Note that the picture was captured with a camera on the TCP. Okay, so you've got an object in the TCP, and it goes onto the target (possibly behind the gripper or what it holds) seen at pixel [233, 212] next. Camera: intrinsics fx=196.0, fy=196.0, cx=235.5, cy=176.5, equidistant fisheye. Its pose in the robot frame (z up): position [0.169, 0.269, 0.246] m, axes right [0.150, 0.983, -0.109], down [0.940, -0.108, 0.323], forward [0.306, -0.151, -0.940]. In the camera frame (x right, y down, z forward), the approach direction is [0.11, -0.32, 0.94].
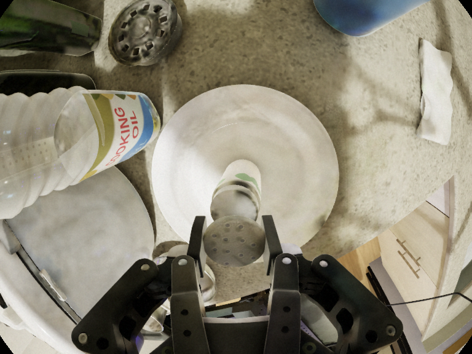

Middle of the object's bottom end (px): (234, 241)
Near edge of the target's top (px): (238, 190)
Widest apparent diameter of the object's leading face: 62 px
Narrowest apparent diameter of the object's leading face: 48 px
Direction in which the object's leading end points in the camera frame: [-0.01, -0.34, 0.94]
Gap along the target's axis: 44 mm
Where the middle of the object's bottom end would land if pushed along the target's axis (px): (240, 208)
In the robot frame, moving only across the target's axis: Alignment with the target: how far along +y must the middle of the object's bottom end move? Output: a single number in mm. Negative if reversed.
-7
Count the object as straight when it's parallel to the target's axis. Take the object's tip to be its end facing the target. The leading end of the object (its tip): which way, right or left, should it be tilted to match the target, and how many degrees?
Right, 7°
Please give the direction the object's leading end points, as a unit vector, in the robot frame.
[-0.04, -0.12, -0.99]
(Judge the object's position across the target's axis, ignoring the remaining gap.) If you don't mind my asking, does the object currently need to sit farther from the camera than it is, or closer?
farther
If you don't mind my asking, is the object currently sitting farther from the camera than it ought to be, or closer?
closer
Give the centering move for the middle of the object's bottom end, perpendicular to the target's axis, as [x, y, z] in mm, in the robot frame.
[3.7, -6.6, 0.0]
